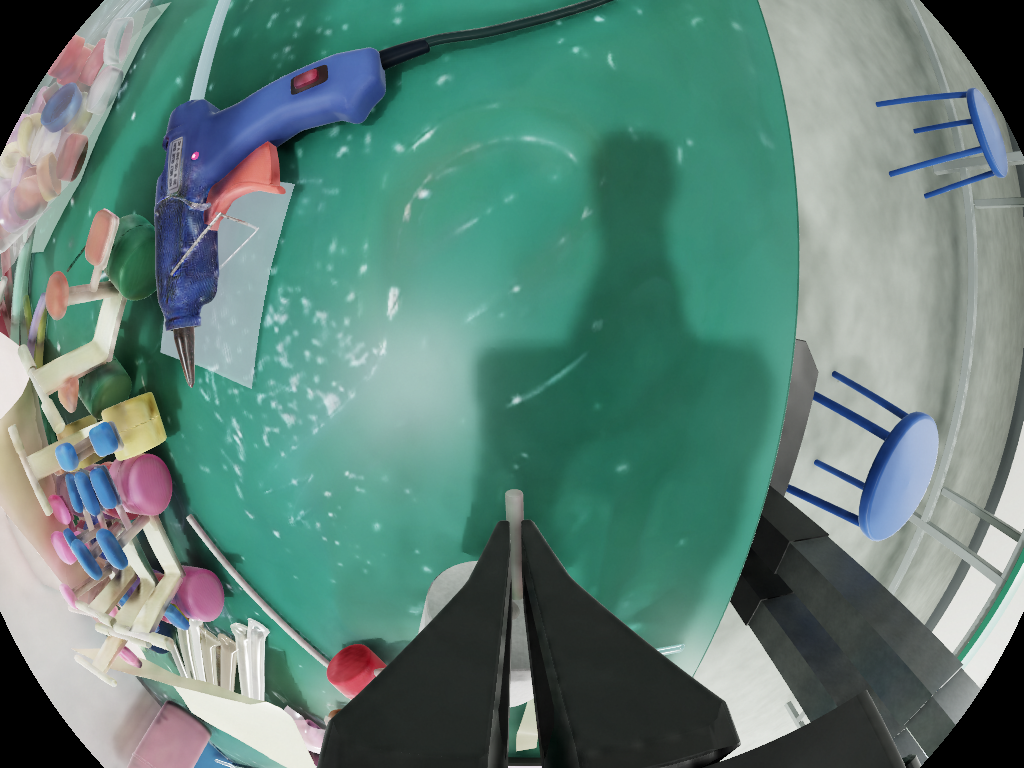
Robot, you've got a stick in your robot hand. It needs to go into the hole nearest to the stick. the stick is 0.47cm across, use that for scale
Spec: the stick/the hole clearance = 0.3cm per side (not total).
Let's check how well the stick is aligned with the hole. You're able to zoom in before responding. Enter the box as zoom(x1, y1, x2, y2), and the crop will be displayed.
zoom(430, 480, 600, 650)
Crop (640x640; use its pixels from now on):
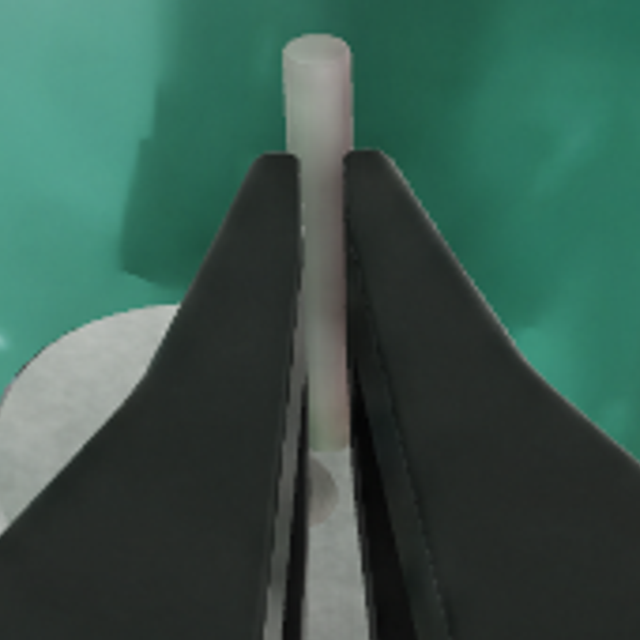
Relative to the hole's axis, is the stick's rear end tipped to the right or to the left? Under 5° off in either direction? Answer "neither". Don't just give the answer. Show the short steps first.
Leading end at [328, 436]
30 mm back along its center line: [319, 138]
If it were straight, that would be at [441, 150]
The difference has a component of 117.7 px to the left
At about 13.84 px/mm, that's 117.7 / 13.84 = 8.5 mm
Its rear end leans asin(8.5 / 30) = 16° that way, so its leading end points to the right
Answer: left
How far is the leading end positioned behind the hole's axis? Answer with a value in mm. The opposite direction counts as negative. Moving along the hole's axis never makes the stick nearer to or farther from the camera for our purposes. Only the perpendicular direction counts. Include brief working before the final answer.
Leading end at [328, 436], hole at [277, 484]
Gap along the axis ≈ 8.7 mm
Pushed straight in, it lands at [300, 502]
Its miss has a component of 9.4 px toward the viewer
Scale that way ≈ 7.82 px/mm
Offset = 9.4 / 7.82 = 1.2 mm
Answer: -1.2
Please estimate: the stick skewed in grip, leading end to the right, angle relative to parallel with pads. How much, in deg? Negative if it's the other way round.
0
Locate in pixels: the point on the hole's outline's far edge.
[293, 446]
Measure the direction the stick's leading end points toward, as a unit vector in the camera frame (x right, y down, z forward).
[0.03, 0.98, 0.22]
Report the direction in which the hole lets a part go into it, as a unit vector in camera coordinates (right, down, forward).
[-0.27, 0.94, 0.21]
